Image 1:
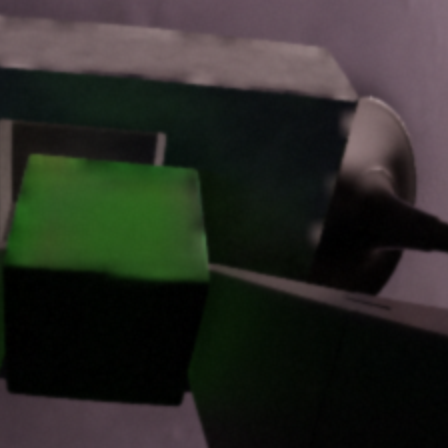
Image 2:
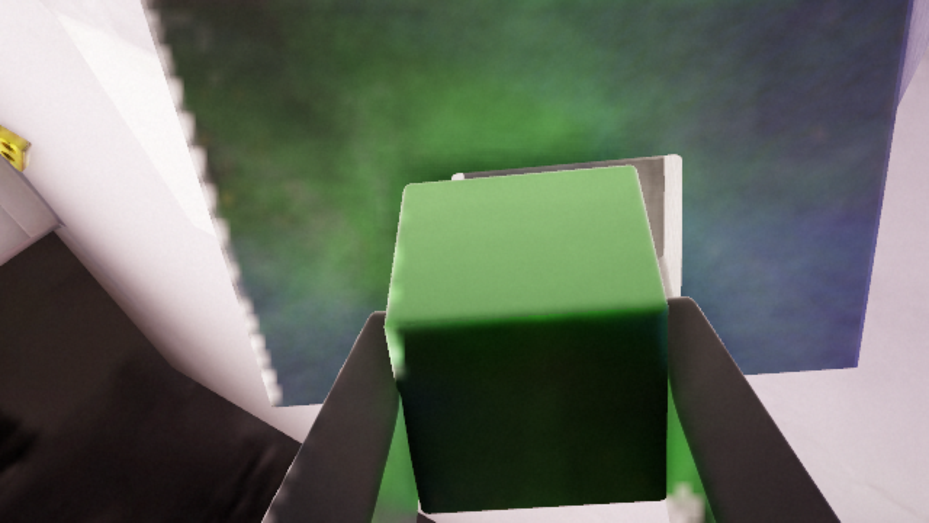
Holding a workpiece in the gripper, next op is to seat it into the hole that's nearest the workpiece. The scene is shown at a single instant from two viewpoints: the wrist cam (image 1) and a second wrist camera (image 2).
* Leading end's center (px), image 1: (107, 226)
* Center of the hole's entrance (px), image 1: (77, 196)
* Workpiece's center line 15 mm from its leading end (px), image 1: (103, 286)
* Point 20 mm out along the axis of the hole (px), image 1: (68, 270)
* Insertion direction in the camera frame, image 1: [-0.03, -0.51, 0.86]
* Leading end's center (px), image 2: (527, 266)
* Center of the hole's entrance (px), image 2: (571, 256)
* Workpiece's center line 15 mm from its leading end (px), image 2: (531, 344)
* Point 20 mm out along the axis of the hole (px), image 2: (581, 363)
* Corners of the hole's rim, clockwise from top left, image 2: (449, 174), (682, 153), (680, 330), (475, 345)
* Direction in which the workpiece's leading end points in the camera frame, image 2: [0.02, -0.57, 0.82]
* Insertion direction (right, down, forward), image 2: [0.02, -0.60, 0.80]
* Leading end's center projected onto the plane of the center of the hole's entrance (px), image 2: (526, 244)
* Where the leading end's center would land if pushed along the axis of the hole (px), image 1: (107, 211)
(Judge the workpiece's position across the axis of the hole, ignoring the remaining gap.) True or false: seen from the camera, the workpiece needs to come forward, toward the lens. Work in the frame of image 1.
True
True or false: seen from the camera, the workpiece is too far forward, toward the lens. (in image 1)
False
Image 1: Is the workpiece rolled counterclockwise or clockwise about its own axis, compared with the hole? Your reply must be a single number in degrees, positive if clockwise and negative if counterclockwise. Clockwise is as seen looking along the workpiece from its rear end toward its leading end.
0.2
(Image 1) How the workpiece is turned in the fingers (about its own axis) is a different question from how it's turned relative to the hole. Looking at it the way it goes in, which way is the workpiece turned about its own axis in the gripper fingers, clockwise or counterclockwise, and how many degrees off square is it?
1.8° counterclockwise
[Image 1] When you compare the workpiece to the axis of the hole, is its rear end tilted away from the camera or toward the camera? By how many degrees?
2.1 degrees away
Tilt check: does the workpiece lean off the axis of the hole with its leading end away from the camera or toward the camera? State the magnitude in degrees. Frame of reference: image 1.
2.1 degrees toward
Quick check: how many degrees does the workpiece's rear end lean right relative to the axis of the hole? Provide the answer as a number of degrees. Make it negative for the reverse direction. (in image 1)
-0.2
